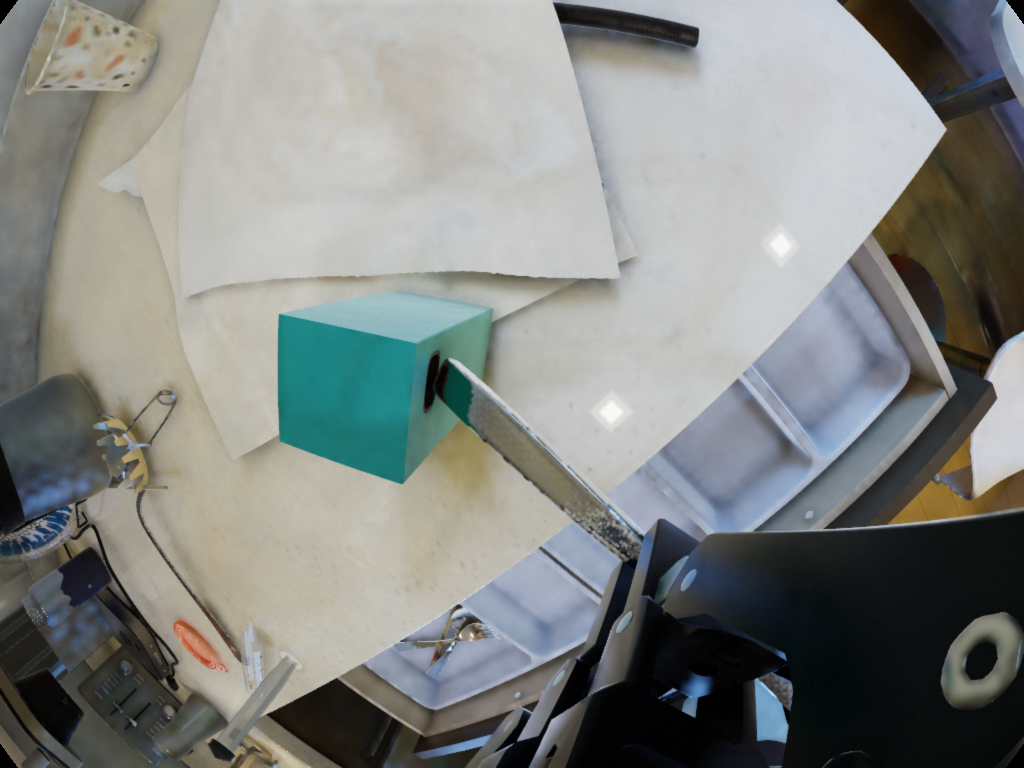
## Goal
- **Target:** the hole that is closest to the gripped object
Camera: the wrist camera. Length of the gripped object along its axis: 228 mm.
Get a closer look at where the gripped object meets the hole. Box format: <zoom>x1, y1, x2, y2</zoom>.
<zoom>410, 310, 570, 470</zoom>
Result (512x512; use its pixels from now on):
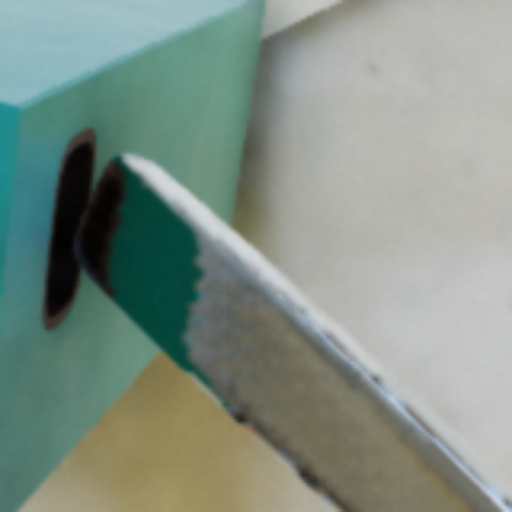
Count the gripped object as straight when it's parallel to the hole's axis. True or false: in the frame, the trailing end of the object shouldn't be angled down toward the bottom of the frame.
True
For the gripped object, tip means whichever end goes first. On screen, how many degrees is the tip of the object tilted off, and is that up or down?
24°, up
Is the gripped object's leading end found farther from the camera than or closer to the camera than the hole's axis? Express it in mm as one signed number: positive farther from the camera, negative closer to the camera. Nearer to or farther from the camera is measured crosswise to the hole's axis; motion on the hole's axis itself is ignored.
+1
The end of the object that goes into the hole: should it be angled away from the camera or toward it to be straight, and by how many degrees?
Toward the camera, 22°
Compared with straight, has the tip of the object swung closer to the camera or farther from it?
farther
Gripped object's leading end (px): (97, 198)
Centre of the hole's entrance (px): (69, 230)
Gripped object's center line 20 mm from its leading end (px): (214, 307)
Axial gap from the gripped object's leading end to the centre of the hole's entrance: 2 mm
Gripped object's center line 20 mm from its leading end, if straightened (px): (274, 239)
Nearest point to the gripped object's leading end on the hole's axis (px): (86, 234)
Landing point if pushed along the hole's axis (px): (80, 194)
